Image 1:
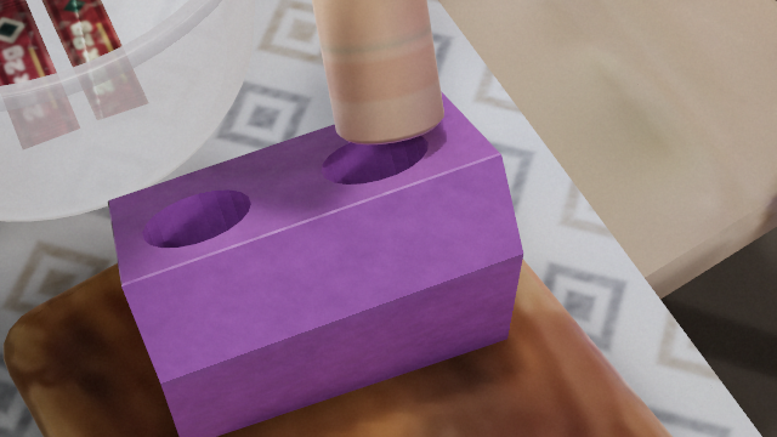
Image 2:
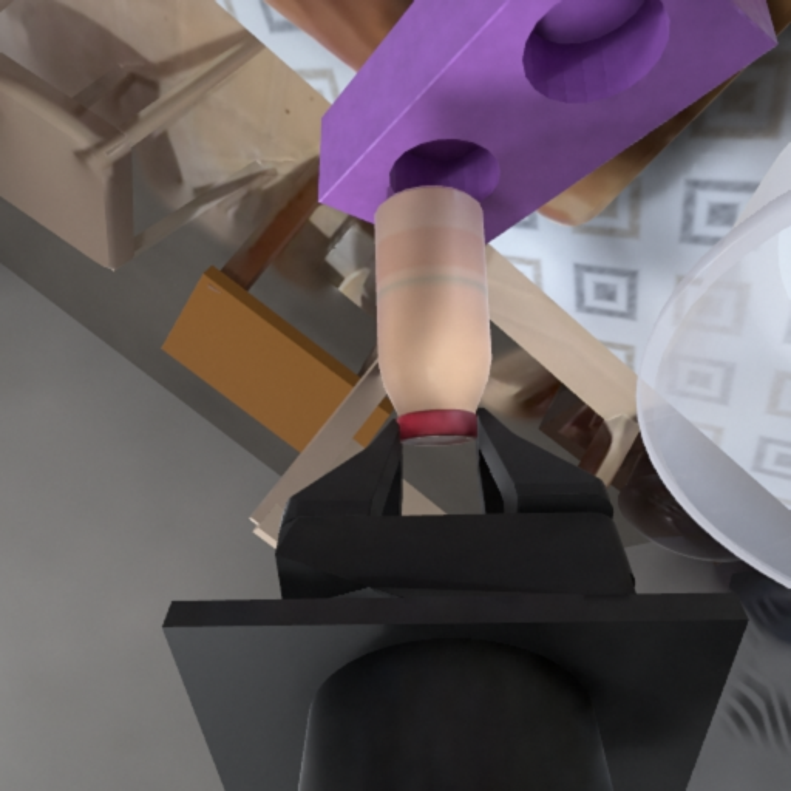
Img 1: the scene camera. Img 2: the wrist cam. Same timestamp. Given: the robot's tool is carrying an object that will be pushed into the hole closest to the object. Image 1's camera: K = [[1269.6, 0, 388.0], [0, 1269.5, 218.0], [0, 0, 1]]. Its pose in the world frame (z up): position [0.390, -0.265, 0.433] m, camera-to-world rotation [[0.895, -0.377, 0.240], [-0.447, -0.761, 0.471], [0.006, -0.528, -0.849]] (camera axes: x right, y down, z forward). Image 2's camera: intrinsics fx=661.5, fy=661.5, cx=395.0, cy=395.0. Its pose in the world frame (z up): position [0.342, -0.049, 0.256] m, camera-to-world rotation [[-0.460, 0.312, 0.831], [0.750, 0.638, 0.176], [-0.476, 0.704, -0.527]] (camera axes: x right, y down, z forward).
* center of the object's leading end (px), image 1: (391, 128)
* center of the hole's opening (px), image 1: (374, 157)
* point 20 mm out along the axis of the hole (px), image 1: (359, 104)
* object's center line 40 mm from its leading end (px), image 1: (371, 12)
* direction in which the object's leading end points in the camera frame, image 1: [0.16, 0.92, 0.35]
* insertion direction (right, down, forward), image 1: [0.24, 0.86, 0.46]
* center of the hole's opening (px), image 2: (444, 178)
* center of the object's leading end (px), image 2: (427, 209)
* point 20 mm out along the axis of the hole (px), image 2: (446, 228)
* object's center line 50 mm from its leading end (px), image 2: (433, 350)
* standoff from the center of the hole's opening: 0.84 cm
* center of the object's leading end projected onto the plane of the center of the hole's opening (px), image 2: (427, 189)
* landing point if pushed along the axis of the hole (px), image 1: (397, 150)

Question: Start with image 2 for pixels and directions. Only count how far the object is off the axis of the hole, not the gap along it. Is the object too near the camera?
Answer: No

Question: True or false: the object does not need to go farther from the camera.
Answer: True

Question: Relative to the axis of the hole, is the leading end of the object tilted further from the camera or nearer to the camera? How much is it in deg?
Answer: nearer, 8°

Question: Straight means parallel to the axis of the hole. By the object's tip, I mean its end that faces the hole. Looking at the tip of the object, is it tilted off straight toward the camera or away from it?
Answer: Toward
